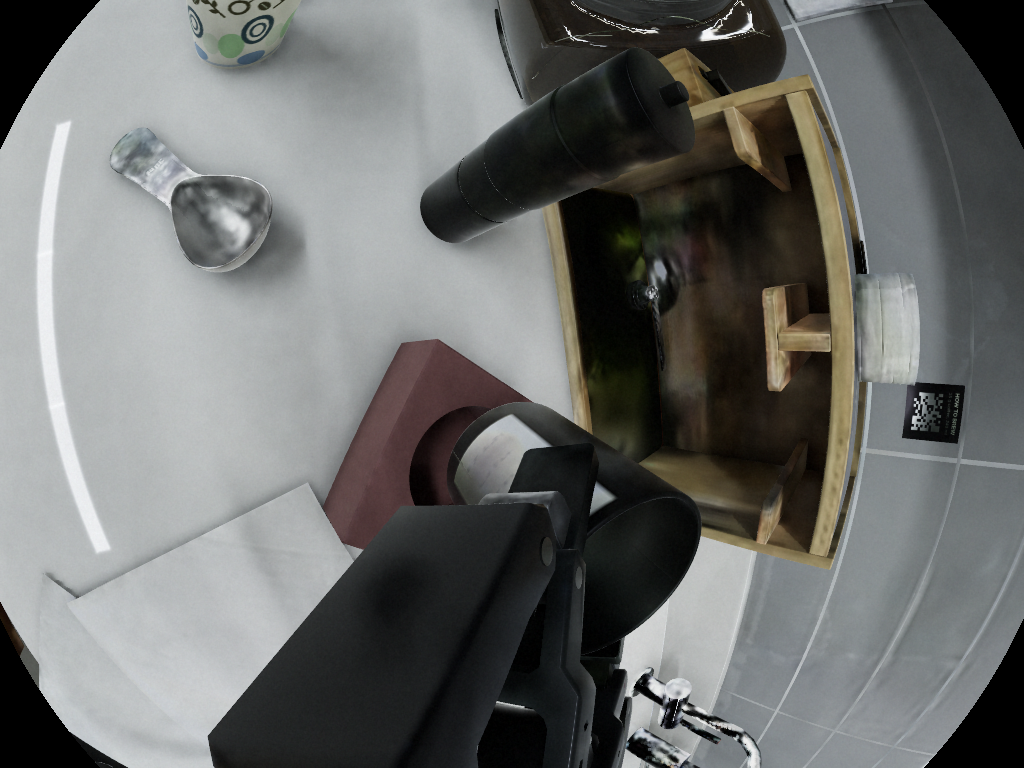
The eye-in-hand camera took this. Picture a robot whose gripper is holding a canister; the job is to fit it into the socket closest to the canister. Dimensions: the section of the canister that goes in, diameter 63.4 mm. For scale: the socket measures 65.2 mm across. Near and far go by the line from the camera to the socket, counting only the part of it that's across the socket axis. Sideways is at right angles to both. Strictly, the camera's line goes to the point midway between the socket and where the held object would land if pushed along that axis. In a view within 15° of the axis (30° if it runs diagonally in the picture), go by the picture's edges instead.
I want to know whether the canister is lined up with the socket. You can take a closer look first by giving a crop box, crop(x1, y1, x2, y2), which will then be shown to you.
crop(350, 320, 750, 720)
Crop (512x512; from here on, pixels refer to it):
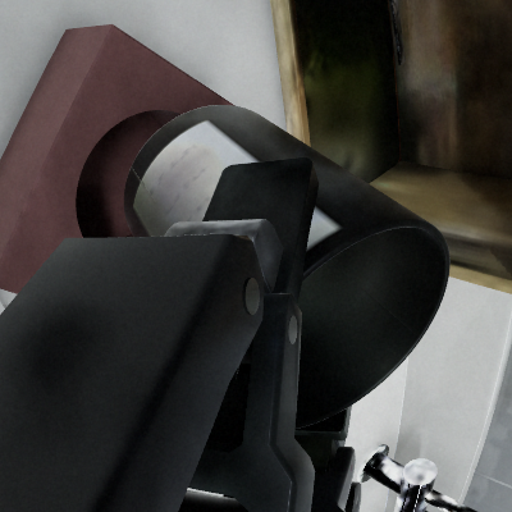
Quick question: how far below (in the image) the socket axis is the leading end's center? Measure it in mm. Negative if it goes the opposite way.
-10.2
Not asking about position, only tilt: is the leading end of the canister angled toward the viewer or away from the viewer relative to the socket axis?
away
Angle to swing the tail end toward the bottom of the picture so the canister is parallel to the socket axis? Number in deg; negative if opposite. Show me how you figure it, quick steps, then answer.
Leading end at (207, 186)
50 mm back along its center line: (280, 265)
If it were straight, that would be at (314, 223)
The difference has a component of 50.7 px toward the bottom of the picture
At about 3.57 px/mm, that's 50.7 / 3.57 = 14.2 mm
Its tail end leans asin(14.2 / 50) = 16° that way, so its leading end points toward the top of the picture
=> -16
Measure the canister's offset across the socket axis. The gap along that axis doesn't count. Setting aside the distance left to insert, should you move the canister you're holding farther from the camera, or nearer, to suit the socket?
Nearer
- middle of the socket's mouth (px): (155, 194)
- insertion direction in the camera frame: [-0.60, -0.05, 0.80]
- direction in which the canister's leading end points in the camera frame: [-0.40, -0.27, 0.88]
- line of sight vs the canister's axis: 37 deg
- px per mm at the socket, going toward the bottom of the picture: 2.6
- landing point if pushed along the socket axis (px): (174, 174)
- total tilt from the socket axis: 17 deg
